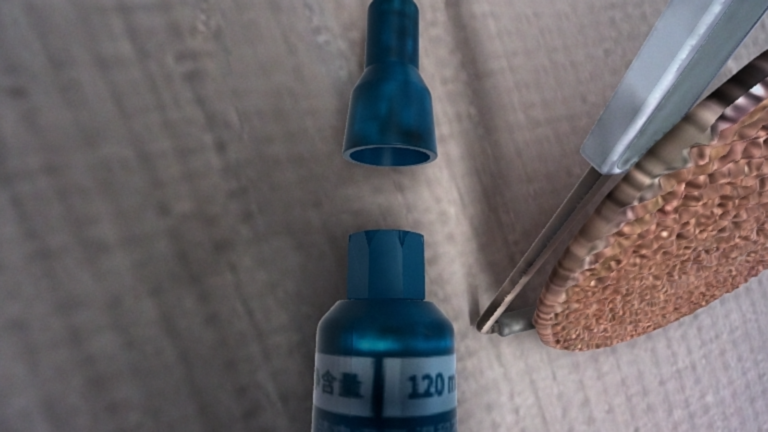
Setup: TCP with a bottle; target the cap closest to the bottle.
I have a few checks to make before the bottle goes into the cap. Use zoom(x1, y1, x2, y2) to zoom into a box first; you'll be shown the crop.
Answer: zoom(170, 2, 600, 432)
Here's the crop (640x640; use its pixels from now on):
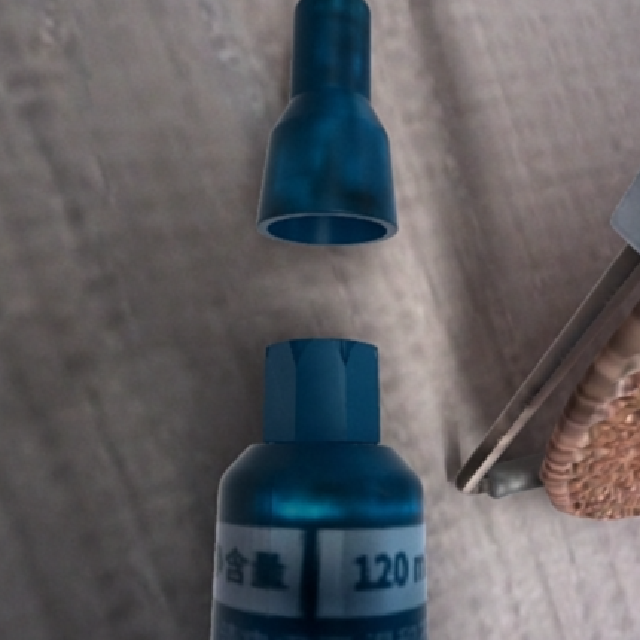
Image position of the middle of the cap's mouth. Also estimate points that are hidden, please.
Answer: (327, 231)
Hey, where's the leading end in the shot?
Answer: (322, 350)
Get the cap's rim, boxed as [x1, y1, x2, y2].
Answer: [267, 215, 387, 244]
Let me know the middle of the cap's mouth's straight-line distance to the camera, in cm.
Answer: 12.7 cm
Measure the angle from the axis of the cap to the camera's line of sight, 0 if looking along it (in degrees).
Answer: 76
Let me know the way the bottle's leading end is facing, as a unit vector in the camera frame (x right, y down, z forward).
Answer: [0.01, -0.97, 0.25]
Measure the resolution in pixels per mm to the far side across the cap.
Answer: 1.1
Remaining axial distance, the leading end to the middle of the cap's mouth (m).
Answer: 0.0259 m
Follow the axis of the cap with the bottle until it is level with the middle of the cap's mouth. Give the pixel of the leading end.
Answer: (325, 231)
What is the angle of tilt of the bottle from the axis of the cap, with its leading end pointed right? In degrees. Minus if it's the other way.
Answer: -1
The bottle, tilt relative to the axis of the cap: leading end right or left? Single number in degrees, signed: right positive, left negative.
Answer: -1
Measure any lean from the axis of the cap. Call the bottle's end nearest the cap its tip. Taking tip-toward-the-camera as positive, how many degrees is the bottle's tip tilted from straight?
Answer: -10 degrees
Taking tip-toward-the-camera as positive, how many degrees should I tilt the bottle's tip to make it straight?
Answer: 10 degrees
